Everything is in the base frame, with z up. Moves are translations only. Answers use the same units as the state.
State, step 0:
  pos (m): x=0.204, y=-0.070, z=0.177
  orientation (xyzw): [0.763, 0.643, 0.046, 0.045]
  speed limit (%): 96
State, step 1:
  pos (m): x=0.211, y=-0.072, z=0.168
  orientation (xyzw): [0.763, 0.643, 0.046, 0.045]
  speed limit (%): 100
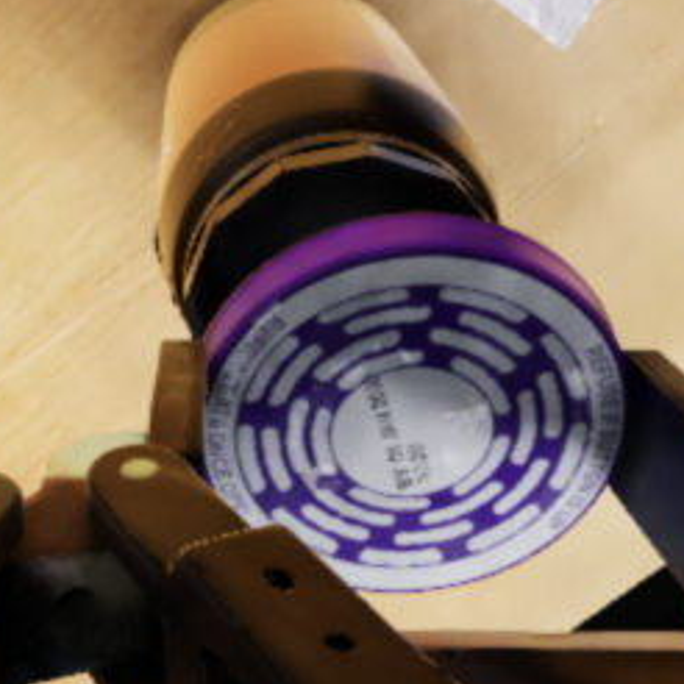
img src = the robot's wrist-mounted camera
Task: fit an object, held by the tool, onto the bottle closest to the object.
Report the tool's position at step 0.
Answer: x=0.204, y=-0.070, z=0.177

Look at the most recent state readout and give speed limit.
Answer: 100%

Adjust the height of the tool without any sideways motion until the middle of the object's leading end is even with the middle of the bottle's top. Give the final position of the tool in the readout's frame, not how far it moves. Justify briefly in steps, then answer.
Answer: Now at x=0.211, y=-0.072, z=0.168
Move by x=0.000, y=0.000, z=-0.026
x: 0.211 + 0.000 = 0.211
y: -0.072 + 0.000 = -0.072
z: 0.168 - 0.026 = 0.142
=> x=0.211, y=-0.072, z=0.142
